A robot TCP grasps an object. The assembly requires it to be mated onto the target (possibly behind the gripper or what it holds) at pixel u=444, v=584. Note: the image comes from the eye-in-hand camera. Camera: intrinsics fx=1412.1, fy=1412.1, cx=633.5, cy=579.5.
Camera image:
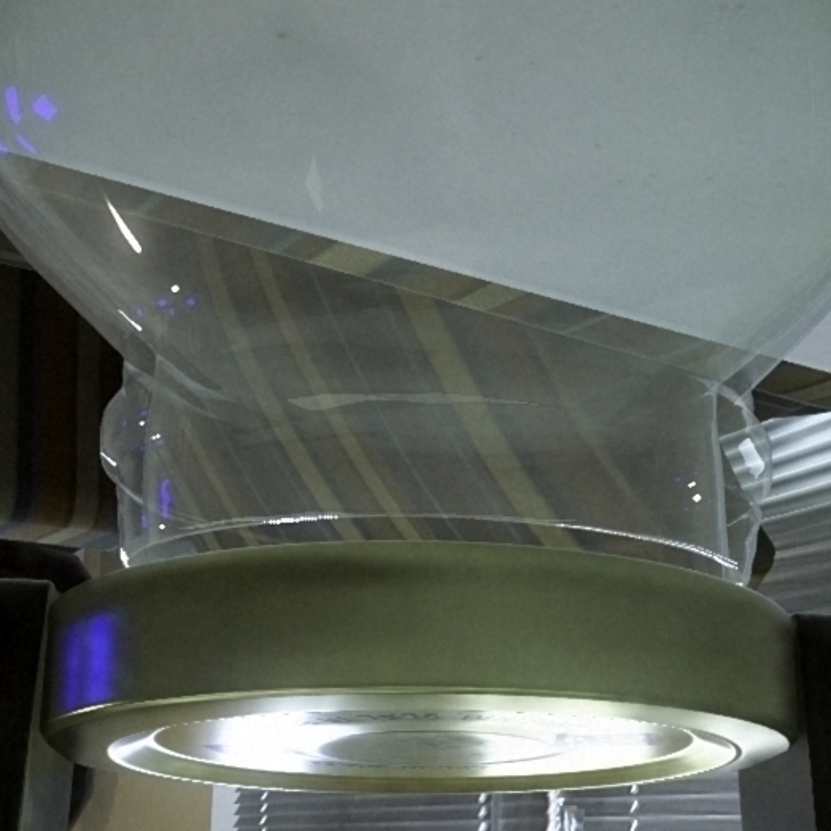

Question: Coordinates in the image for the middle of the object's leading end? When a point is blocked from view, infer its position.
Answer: [433, 638]
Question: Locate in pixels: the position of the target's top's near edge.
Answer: [447, 513]
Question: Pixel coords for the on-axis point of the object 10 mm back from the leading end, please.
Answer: [430, 748]
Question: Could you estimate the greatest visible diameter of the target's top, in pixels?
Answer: 632 px
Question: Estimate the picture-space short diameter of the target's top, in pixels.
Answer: 114 px
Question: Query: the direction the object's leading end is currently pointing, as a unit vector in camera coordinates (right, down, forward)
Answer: [-0.02, -0.97, 0.25]
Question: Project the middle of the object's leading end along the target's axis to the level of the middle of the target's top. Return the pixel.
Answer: [434, 583]
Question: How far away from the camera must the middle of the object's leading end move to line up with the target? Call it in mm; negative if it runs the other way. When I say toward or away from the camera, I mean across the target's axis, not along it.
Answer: 0.1
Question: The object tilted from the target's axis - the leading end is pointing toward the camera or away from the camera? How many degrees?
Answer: Away, 4°
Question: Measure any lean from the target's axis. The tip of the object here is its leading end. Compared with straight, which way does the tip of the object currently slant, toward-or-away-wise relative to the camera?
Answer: Away from the camera
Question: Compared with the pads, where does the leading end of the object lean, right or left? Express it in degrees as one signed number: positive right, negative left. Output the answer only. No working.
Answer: 0
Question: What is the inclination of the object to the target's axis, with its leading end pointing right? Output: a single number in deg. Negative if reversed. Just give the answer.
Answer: -1
